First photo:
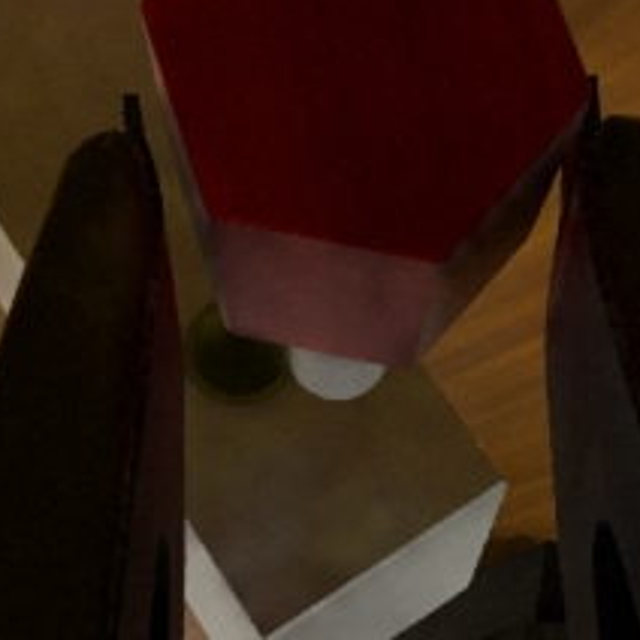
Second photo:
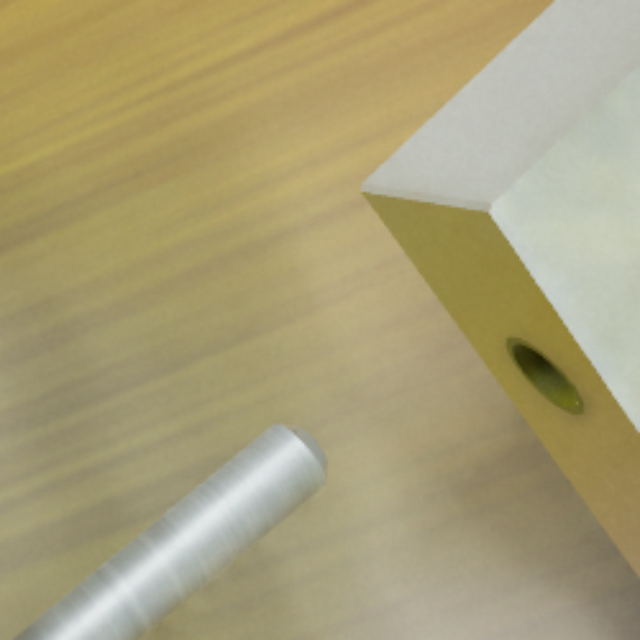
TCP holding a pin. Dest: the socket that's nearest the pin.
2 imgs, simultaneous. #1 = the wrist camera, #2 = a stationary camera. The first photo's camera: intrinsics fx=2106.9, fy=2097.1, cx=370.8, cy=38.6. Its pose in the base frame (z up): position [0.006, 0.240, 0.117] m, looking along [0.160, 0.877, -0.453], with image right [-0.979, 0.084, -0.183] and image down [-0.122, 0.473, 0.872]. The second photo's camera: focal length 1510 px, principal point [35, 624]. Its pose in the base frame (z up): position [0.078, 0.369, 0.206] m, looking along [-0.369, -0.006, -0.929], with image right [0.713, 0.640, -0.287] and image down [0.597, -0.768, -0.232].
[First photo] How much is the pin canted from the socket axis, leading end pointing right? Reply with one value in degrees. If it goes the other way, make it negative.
0.7
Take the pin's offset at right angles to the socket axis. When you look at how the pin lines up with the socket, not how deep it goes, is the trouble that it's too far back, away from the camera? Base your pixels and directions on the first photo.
No
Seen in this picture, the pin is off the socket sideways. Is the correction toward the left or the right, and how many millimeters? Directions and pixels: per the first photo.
Toward the left, 8.2 mm
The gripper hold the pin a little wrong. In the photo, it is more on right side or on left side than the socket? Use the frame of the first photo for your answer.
Right side
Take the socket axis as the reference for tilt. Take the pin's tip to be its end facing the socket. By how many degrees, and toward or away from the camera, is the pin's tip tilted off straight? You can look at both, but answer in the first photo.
8.5 degrees, away from the camera.
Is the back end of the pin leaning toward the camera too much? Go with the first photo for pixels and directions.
Yes
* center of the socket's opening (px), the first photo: [240, 349]
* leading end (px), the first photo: [337, 352]
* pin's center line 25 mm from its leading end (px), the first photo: [343, 288]
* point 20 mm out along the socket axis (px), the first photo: [237, 271]
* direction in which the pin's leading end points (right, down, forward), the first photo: [-0.03, 0.32, 0.95]
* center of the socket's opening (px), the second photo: [544, 376]
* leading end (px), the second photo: [310, 446]
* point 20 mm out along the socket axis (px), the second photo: [395, 514]
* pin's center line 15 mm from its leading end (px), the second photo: [194, 541]
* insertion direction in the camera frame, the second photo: [0.73, -0.68, -0.05]
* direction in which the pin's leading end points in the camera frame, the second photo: [0.77, -0.63, 0.08]
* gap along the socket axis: 21.9 mm
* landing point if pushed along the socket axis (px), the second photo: [474, 292]
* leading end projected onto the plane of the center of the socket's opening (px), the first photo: [330, 431]
